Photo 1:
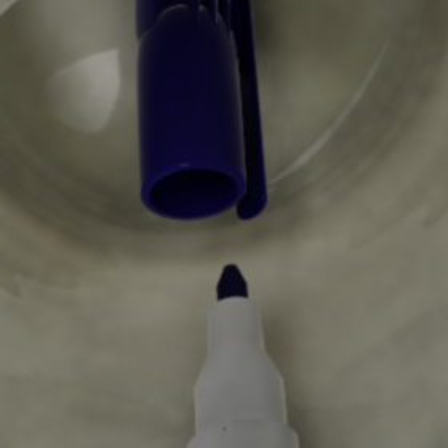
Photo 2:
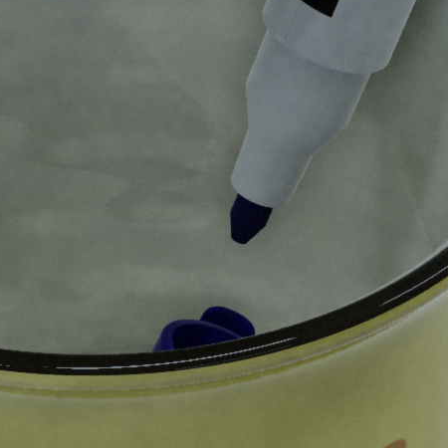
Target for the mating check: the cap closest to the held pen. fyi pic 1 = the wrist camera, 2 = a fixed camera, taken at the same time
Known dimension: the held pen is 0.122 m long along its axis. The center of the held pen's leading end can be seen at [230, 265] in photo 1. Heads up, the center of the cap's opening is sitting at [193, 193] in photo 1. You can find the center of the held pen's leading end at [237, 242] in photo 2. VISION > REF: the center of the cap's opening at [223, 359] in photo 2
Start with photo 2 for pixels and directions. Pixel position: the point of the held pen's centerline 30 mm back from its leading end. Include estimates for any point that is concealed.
[330, 24]
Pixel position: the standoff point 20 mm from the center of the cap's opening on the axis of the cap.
[300, 221]
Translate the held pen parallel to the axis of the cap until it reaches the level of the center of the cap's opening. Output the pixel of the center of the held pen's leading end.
[188, 332]
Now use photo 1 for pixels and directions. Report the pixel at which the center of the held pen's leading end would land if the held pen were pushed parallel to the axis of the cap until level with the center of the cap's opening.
[225, 181]
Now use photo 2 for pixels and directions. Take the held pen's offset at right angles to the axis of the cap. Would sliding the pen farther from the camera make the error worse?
Yes
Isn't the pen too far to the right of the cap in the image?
No
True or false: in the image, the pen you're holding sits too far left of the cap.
True
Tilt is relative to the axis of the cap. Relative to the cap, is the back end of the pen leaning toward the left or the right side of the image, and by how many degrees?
Toward the left side, 5 degrees
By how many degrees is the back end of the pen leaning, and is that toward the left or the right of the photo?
5°, toward the left.
